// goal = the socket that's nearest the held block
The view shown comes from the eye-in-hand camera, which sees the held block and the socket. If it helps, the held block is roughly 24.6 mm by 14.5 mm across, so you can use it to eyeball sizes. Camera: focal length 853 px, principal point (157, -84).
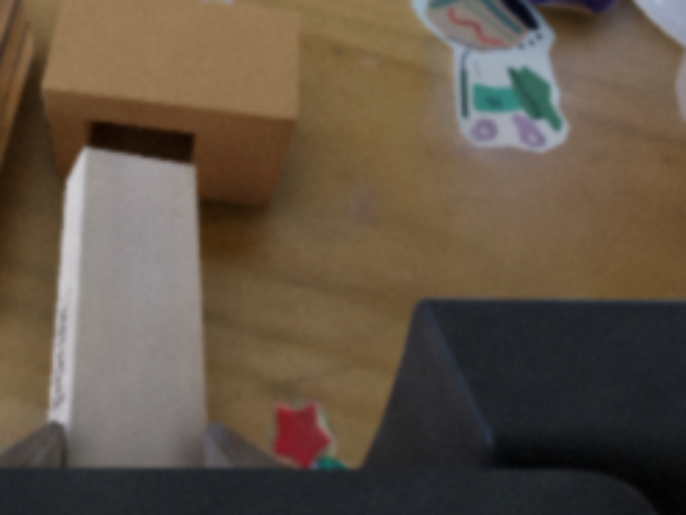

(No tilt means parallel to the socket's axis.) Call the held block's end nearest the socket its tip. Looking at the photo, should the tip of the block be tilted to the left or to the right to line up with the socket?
To the right.
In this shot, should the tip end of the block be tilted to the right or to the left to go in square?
It should be tilted to the right.
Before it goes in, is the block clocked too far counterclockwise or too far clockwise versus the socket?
clockwise
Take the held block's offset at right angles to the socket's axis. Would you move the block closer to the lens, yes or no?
No
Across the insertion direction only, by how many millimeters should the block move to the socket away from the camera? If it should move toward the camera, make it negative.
+14.1 mm
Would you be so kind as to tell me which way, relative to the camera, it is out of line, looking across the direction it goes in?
Toward the camera
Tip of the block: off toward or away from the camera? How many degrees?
Away, 6.1°
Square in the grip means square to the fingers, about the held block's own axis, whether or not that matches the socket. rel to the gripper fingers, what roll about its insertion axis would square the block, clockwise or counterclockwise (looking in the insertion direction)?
counterclockwise
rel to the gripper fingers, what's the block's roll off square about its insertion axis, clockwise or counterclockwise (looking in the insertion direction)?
clockwise
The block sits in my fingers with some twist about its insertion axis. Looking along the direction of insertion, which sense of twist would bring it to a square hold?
Counterclockwise
